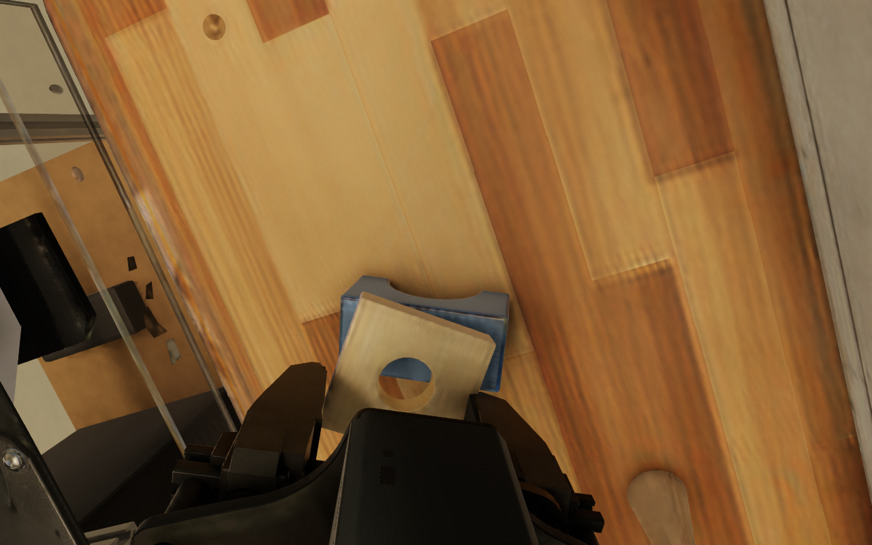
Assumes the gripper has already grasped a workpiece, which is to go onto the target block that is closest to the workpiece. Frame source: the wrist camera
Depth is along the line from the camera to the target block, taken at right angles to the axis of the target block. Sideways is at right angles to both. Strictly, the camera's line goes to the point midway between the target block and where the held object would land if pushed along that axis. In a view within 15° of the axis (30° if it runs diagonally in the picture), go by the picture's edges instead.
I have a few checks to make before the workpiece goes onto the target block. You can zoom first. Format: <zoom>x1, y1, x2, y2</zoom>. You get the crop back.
<zoom>330, 230, 600, 500</zoom>
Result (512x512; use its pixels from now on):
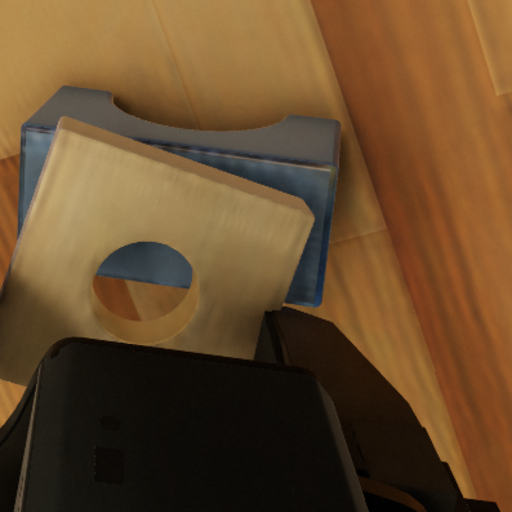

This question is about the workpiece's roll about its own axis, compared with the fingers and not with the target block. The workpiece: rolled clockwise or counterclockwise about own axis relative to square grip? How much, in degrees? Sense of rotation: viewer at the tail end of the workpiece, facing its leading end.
9° clockwise

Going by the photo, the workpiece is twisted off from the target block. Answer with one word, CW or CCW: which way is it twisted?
CW

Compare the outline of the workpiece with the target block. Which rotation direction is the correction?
Counterclockwise

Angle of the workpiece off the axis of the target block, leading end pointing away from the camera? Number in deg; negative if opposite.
+11

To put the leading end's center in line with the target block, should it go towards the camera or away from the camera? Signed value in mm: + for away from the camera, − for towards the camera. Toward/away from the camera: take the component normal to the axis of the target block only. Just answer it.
-0.4

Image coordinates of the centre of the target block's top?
(170, 217)

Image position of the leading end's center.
(144, 270)

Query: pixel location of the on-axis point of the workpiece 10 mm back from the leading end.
(147, 291)

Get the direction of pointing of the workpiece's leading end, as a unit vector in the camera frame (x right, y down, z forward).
[-0.10, -0.16, 0.98]

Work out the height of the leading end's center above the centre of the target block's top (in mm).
22.8

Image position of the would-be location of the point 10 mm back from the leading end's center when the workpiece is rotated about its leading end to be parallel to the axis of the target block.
(131, 297)

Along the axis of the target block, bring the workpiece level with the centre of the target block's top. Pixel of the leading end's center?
(168, 219)

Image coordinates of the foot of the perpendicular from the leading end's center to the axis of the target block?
(146, 269)

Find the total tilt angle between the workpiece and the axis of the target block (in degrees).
16

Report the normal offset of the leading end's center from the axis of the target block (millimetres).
0.5
